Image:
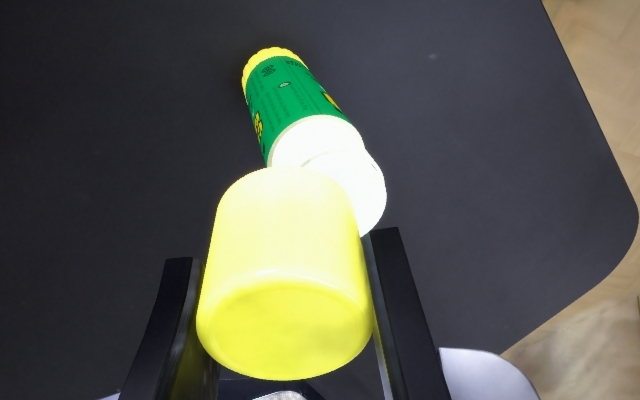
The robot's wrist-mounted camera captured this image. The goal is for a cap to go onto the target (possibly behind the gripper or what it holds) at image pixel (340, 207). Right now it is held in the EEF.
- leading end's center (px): [286, 223]
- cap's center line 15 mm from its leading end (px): [286, 273]
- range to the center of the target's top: 10.8 cm
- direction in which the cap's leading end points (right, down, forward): [-0.06, -0.61, 0.79]
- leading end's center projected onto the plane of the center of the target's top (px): [281, 204]
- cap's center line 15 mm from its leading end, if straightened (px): [300, 266]
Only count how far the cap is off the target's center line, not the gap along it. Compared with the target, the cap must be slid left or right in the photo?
Right
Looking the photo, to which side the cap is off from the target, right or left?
Left
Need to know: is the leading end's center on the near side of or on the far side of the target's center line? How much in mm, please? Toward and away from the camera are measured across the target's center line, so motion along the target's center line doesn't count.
7.4 mm to the near side
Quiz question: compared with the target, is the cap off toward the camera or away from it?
Toward it
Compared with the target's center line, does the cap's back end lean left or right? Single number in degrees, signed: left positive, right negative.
12
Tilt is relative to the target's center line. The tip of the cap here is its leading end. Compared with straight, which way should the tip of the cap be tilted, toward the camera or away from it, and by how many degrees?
Away from the camera, 3°
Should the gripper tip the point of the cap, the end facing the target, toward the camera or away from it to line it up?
Away from it
